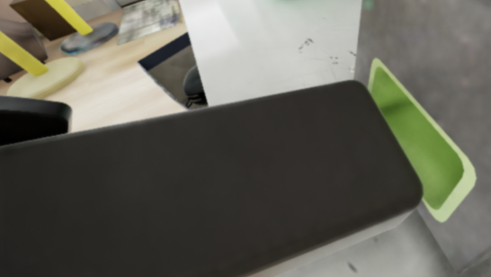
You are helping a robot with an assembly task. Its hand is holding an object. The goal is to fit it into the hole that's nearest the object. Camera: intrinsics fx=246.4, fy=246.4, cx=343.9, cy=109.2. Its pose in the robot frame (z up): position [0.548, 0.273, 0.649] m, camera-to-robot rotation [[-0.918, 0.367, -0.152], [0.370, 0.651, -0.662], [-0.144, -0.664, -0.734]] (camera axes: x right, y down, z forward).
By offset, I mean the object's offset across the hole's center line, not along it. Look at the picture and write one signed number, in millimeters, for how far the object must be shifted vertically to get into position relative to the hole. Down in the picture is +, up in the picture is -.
-2.3 mm
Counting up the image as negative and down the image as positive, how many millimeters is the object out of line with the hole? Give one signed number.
+2.3 mm
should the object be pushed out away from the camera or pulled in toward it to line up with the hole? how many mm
pulled in toward the camera, 4.0 mm
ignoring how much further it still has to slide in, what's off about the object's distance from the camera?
it's too far
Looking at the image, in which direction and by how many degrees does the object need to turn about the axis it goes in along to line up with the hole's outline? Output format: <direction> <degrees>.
counterclockwise 8
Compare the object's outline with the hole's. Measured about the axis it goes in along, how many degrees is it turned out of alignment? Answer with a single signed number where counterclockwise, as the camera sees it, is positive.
-8 degrees
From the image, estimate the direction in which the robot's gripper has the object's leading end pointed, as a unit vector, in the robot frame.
[-0.98, 0.00, -0.22]
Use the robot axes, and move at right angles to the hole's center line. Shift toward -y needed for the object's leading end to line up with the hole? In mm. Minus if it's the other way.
-0.3
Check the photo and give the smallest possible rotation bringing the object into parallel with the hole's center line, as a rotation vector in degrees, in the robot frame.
[0, 0, 0]
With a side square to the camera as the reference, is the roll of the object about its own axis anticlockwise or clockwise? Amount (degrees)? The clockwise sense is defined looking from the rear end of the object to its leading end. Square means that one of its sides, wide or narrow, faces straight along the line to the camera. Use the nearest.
25° anticlockwise
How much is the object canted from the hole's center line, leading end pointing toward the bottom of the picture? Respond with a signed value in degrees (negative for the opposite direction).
0
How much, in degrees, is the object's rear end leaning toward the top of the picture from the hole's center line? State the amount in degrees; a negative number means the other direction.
0
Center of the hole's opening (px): (403, 131)
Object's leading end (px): (384, 144)
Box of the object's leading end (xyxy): [356, 78, 431, 215]
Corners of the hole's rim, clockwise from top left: (376, 61), (469, 167), (435, 215), (367, 112)
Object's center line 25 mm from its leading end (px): (311, 166)
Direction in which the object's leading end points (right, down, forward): [0.93, -0.21, 0.30]
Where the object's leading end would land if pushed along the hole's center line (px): (400, 140)
